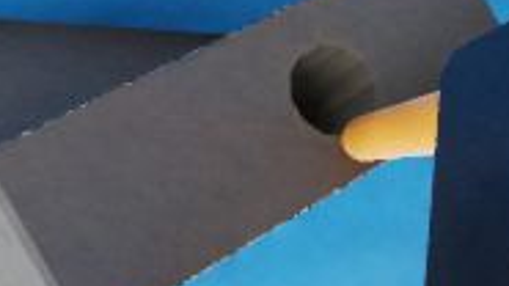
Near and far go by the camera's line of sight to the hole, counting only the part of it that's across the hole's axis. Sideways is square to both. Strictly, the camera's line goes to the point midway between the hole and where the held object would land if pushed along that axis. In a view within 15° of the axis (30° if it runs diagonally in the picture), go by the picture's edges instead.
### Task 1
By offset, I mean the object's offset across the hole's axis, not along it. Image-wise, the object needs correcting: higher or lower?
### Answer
Higher

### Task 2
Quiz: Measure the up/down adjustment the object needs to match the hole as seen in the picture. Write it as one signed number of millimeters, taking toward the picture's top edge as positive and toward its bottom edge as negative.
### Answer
+5.1 mm

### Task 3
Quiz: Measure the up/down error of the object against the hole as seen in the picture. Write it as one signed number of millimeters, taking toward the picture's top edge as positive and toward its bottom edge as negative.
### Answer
-5.1 mm

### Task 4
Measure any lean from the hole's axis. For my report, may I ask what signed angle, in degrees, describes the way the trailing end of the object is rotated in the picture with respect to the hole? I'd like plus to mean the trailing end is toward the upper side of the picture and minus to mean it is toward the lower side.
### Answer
-9°

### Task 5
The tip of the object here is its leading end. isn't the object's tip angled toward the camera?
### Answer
no

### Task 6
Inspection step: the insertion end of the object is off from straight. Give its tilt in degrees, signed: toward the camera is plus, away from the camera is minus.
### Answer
-5°

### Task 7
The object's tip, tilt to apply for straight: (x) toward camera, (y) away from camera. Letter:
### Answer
x
